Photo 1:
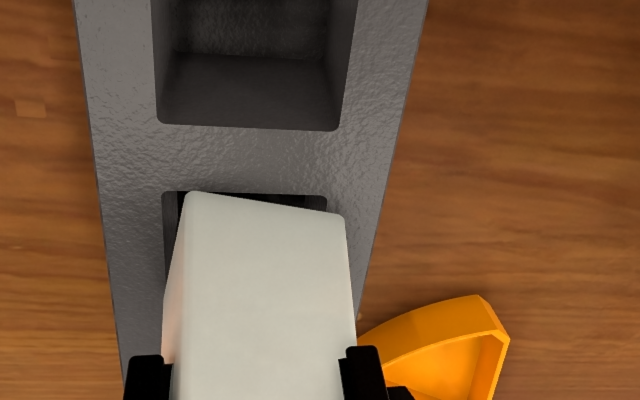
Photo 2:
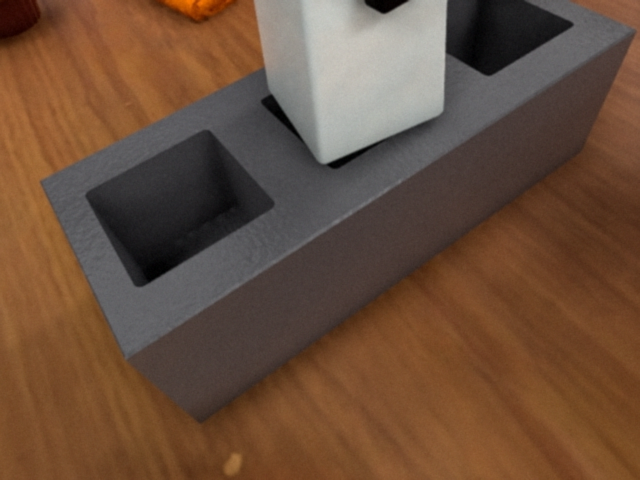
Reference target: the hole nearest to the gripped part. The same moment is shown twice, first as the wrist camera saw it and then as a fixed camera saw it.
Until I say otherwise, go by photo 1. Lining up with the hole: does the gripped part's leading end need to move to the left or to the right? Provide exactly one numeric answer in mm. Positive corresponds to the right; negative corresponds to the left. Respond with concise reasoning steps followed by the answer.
Leading end at (250,258), hole at (243,253)
Gap along the axis ≈ 1.4 mm
Pushed straight in, it lands at (250,253)
Its miss has a component of 7.6 px to the right
Scale that way ≈ 4.31 px/mm
Offset = 7.6 / 4.31 = 1.8 mm
=> -1.8
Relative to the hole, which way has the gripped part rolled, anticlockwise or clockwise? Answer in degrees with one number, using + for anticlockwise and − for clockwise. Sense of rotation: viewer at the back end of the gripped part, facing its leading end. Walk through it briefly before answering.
Across its leading end, its midline runs from (173,247) to (322,268)
Matched to the hole, that would run from (173,257) to (325,258)
So it's rolled about 10° clockwise
=> -10
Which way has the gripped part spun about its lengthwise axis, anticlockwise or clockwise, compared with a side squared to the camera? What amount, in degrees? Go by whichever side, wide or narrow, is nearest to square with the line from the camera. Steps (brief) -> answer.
Across its leading end, its midline runs from (173,247) to (322,268)
Square to the camera, that would run from (173,260) to (326,255)
So it's rolled about 14° clockwise
=> clockwise, 14 deg
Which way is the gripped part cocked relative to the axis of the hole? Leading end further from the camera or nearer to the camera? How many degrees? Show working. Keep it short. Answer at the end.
If it were straight, the gripped part would be seen about 44° from end-on
It's seen about 44° from end-on
Its back end leans 44 - 44 = 0°
=> 0 deg
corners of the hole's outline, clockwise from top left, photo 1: (160,190), (328,195), (311,306), (167,305)
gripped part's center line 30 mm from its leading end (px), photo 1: (253,366)
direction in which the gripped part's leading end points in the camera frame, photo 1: [-0.10, -0.63, 0.77]
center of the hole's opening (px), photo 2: (347,102)
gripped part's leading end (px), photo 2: (351,101)
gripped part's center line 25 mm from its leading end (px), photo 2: (345,12)
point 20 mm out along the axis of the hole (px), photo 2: (342,34)
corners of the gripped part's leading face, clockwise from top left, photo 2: (267,89), (377,46), (445,114), (320,168)
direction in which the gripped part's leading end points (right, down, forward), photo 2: [0.11, 0.56, 0.82]
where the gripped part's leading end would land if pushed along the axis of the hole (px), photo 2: (352,105)
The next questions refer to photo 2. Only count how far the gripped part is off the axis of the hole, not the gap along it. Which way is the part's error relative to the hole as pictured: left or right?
Right
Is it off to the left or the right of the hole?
right
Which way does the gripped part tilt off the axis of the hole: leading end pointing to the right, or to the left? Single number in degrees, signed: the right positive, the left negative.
0
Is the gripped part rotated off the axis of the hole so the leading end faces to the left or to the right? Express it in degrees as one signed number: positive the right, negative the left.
0
